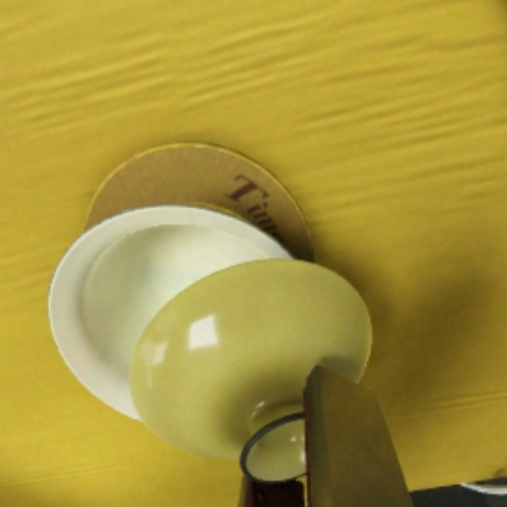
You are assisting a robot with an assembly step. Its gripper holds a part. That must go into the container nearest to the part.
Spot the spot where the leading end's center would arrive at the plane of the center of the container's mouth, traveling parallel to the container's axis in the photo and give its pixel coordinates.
[256, 338]

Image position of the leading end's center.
[257, 374]

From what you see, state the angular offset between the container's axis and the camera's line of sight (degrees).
38°

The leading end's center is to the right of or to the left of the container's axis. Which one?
right

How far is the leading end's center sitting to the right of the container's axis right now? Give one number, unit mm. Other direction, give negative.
21.3

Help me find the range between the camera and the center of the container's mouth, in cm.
14.6 cm

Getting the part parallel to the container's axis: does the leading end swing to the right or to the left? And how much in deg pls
right, 16°

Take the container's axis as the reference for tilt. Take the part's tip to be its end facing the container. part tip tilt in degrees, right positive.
-16

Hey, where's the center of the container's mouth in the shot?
[192, 345]

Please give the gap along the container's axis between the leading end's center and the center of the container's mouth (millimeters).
18.5 mm

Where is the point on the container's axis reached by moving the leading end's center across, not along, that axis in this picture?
[186, 381]

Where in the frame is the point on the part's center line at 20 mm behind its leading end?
[278, 421]

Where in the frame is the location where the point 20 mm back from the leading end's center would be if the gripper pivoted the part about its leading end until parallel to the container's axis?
[258, 422]

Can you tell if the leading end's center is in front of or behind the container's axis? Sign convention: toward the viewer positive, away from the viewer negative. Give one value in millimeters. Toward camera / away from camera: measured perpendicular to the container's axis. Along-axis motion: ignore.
5.3

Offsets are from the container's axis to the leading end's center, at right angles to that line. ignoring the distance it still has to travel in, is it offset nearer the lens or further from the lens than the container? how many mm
nearer the lens, 5.3 mm
